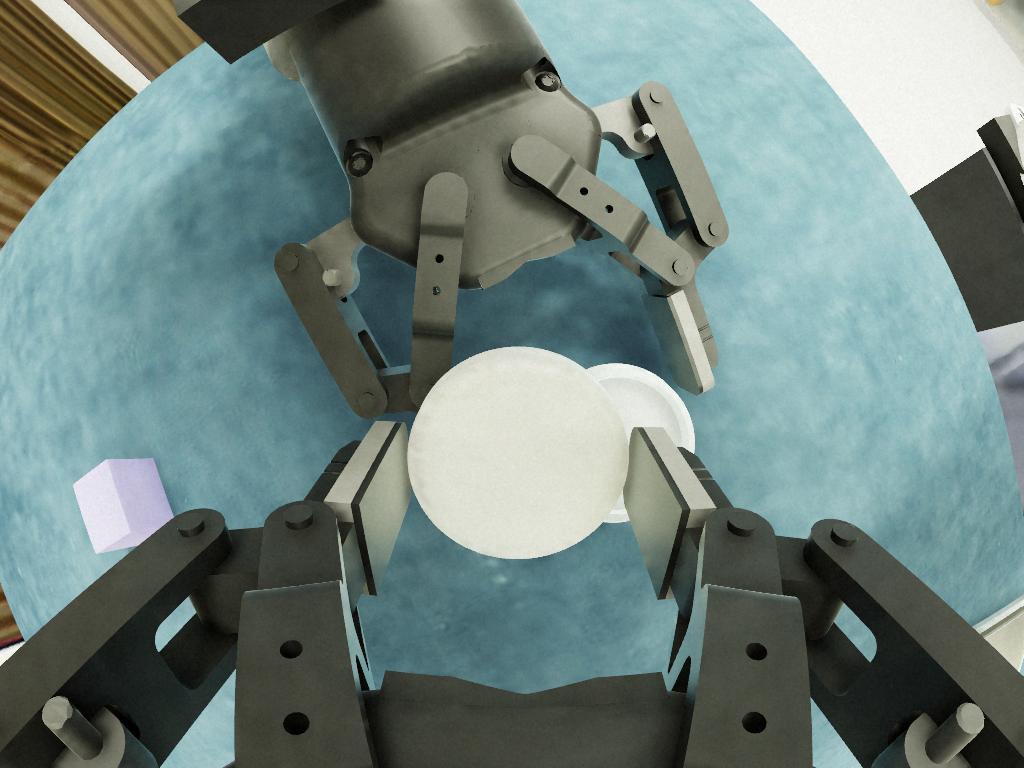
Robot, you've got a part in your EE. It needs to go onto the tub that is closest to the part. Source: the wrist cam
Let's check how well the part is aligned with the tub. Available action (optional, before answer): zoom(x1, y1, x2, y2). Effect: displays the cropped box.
zoom(210, 148, 830, 768)
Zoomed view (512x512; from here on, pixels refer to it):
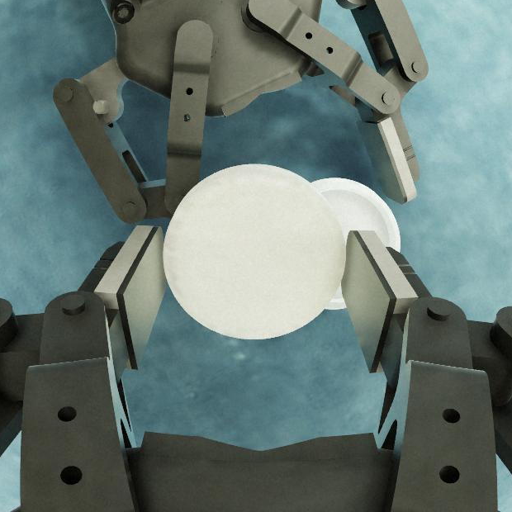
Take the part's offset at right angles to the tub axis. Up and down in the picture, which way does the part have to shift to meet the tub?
Up
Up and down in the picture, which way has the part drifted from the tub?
Down
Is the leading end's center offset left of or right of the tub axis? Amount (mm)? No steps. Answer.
left, 30 mm
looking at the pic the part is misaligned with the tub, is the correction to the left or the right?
to the right
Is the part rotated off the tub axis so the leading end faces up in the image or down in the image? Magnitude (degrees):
up, 18.6°
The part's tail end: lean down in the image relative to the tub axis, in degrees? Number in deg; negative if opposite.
18.6
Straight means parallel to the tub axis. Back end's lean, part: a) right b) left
a
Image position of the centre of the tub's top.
(341, 245)
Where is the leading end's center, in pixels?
(254, 250)
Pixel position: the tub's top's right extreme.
(400, 243)
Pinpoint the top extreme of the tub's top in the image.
(340, 181)
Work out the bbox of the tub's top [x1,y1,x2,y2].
[278, 182, 399, 307]
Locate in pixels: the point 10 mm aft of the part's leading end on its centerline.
(254, 263)
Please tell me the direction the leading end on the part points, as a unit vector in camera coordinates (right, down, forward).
[-0.01, -0.24, 0.97]
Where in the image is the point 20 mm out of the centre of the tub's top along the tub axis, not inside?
(354, 248)
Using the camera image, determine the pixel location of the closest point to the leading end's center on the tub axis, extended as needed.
(346, 246)
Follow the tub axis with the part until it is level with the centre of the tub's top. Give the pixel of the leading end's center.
(254, 248)
